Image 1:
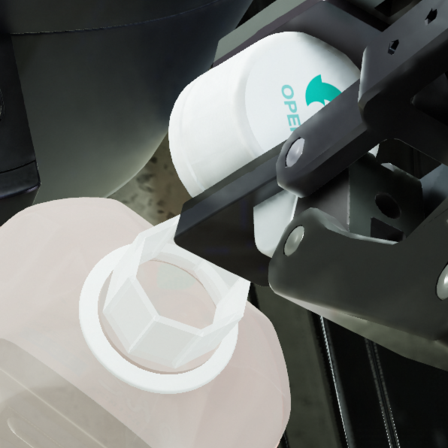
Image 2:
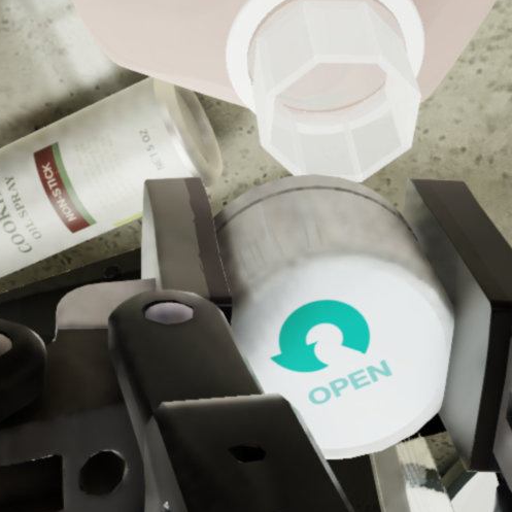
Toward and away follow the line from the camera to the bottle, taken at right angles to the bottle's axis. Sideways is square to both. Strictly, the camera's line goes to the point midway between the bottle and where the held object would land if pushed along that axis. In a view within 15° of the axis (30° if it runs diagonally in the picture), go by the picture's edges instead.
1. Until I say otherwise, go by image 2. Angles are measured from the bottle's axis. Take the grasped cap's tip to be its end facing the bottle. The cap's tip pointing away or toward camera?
away

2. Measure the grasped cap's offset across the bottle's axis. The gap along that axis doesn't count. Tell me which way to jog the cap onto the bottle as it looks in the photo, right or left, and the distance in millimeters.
Right, 9.7 millimeters

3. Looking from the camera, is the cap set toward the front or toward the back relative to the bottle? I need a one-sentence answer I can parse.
It is set toward the back.

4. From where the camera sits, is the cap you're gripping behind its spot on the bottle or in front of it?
Behind

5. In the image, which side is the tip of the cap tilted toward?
Left

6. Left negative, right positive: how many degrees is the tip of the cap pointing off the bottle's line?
-4°

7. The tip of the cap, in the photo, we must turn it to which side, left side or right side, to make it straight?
right
